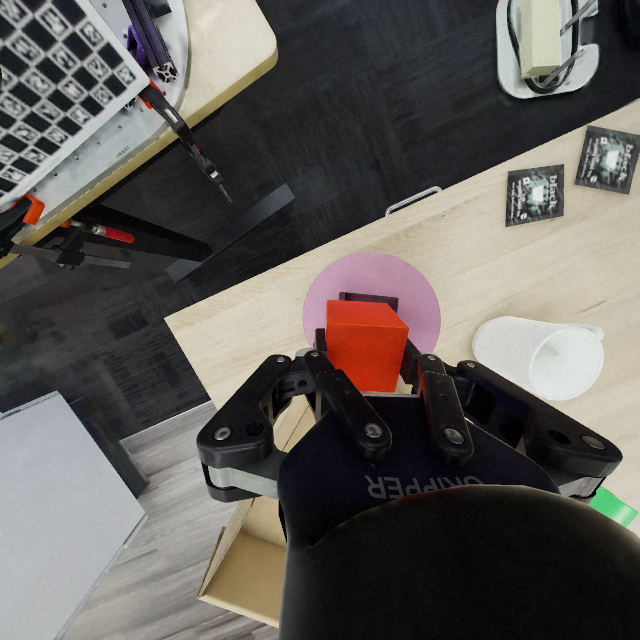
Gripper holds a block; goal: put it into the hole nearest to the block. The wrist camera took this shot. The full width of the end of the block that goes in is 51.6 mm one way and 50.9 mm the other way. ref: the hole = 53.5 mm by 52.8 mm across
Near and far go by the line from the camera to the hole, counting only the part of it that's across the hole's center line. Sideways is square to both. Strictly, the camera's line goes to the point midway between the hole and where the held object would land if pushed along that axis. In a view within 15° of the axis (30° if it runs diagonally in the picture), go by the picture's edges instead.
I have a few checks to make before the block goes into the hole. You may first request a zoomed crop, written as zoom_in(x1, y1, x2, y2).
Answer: zoom_in(280, 250, 410, 380)
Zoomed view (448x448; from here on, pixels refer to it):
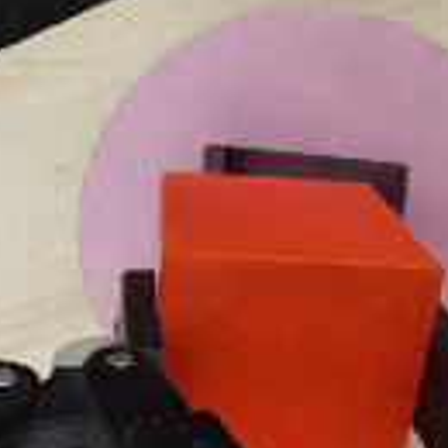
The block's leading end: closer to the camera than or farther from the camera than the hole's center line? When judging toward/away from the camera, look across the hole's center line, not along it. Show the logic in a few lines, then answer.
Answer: Leading end at (254, 271), hole at (292, 251)
Gap along the axis ≈ 14.7 mm
Pushed straight in, it lands at (263, 256)
Its miss has a component of 19.6 px farther from the camera
Scale that way ≈ 3.56 px/mm
Offset = 19.6 / 3.56 = 5.5 mm
Final answer: farther
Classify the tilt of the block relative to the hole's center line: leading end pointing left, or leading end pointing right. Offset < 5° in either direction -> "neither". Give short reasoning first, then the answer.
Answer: Leading end at (254, 271)
50 mm back along its center line: (282, 376)
If it were straight, that would be at (207, 339)
The difference has a component of 83.5 px right
At about 5.26 px/mm, that's 83.5 / 5.26 = 15.9 mm
Its rear end leans asin(15.9 / 50) = 19° that way, so its leading end points left
Final answer: left
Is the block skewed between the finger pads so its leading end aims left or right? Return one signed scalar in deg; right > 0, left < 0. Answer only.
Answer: 2
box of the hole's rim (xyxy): [188, 143, 412, 360]
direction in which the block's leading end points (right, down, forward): [0.03, -0.37, 0.93]
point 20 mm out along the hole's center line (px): (281, 270)
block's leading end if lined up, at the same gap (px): (284, 265)
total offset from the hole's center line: 7.9 mm
